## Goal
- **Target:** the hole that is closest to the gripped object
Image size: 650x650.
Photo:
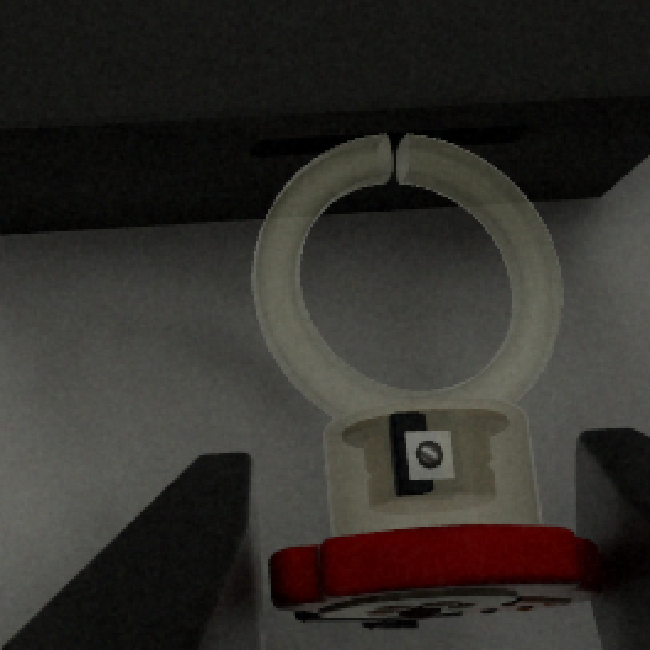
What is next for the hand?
Swing the gripped object's back end 4° farther from the camera, pivoting on its leading end. Turn it 3° counterclockwise, as seen from its back end. Shift the gripped object 9.8 mm farther from the camera. Then slide it straight in.

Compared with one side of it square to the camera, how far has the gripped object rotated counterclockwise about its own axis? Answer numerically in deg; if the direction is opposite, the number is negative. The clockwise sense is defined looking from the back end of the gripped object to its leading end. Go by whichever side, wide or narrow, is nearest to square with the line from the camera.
-17

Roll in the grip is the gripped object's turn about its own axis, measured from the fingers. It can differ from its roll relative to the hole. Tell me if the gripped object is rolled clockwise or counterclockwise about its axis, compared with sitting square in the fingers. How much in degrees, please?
12° clockwise

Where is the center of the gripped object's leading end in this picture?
x=392, y=139

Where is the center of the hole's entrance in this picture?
x=392, y=141

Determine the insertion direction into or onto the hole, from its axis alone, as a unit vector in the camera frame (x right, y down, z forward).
[-0.09, -0.95, 0.30]

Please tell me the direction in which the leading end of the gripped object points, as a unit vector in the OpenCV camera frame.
[-0.07, -0.93, 0.36]

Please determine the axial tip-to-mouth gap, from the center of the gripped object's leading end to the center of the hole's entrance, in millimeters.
3.1

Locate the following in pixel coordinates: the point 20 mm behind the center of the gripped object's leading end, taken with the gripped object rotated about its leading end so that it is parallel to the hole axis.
x=427, y=402

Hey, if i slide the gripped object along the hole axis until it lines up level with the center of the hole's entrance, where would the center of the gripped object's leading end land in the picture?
x=386, y=101
